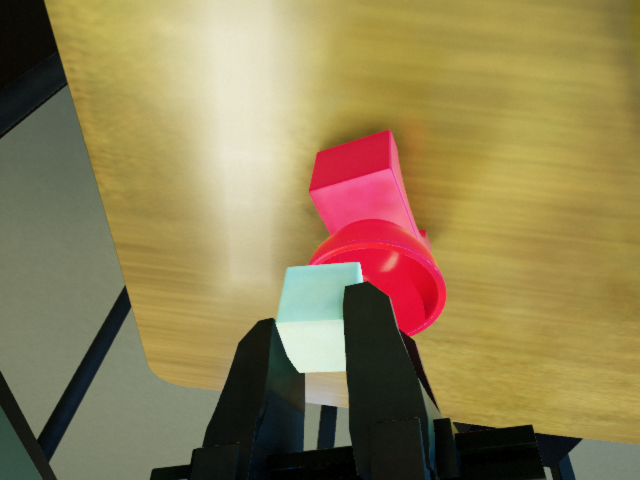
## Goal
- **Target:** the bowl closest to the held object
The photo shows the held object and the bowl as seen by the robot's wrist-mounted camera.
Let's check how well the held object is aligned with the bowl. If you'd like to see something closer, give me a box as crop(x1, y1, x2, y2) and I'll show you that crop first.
crop(200, 120, 560, 480)
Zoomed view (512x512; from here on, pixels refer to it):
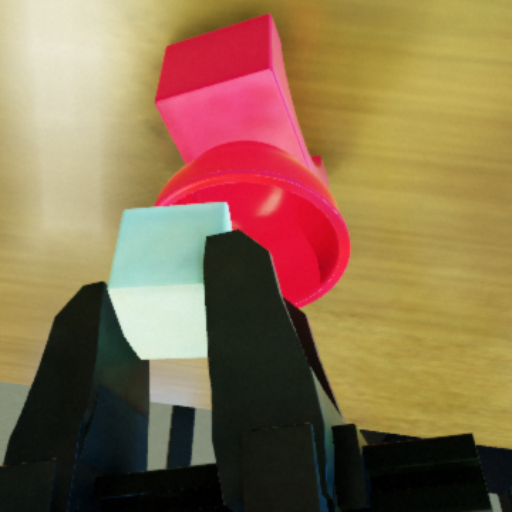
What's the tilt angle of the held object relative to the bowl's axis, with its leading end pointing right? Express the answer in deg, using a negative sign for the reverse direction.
-1
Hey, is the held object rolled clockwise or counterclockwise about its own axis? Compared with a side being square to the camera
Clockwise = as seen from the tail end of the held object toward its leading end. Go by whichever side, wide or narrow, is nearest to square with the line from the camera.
counterclockwise
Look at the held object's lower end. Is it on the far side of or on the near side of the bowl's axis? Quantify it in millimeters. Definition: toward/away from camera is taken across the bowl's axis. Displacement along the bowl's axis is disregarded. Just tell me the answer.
2.7 mm to the near side
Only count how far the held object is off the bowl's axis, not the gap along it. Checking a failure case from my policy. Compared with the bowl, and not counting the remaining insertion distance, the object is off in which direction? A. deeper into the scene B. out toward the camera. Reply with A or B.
B
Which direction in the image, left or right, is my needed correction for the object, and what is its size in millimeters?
Right, 13.8 mm
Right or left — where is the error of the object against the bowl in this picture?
Left
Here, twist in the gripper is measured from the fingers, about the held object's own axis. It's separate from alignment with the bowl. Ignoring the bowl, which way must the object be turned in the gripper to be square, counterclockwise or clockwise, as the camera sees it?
It must be turned counterclockwise in the gripper.
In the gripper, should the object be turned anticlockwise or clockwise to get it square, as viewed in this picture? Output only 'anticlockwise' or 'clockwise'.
anticlockwise
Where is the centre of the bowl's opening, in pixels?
(244, 253)
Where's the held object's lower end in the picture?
(183, 241)
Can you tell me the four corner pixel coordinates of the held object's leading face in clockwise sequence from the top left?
(122, 206), (227, 198), (240, 274), (144, 279)
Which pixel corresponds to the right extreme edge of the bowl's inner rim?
(338, 260)
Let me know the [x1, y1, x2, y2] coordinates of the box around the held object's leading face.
[122, 198, 240, 279]
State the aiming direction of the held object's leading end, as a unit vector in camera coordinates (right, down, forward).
[0.09, -0.64, 0.76]
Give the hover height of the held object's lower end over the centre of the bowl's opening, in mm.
0.5
